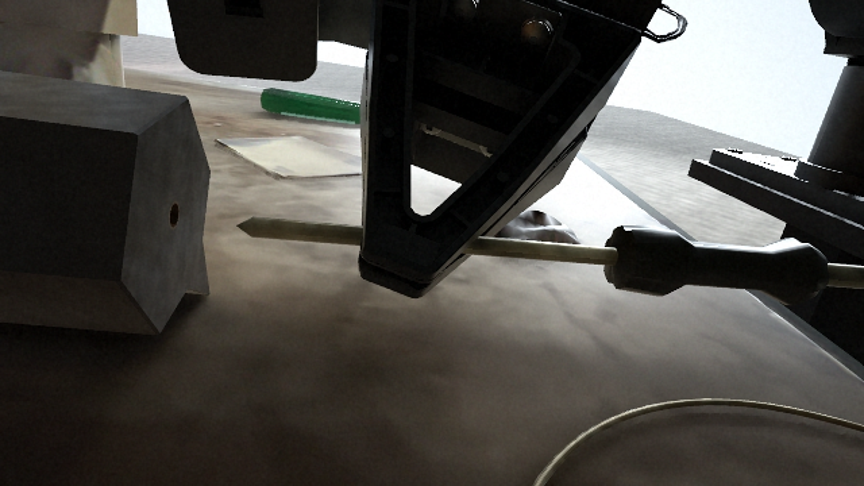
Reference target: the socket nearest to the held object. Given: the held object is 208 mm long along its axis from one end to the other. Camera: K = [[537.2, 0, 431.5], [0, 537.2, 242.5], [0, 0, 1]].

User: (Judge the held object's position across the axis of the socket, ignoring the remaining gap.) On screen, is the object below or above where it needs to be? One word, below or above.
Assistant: below
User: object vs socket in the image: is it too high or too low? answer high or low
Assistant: low
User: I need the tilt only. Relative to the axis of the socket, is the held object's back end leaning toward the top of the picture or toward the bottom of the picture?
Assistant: up
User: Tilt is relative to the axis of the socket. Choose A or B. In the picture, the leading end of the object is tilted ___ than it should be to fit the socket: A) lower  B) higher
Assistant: A
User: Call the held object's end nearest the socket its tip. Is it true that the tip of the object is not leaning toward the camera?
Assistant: No
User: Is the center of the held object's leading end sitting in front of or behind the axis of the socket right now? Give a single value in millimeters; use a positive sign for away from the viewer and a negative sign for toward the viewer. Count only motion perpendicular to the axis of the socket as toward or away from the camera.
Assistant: -4
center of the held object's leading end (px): (235,225)
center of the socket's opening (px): (174,215)
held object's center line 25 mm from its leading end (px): (367,236)
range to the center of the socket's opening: 11.6 cm
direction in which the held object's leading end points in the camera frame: [-0.98, -0.08, -0.20]
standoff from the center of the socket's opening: 13 mm
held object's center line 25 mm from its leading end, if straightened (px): (367,240)
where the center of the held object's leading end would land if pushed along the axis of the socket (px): (166,218)
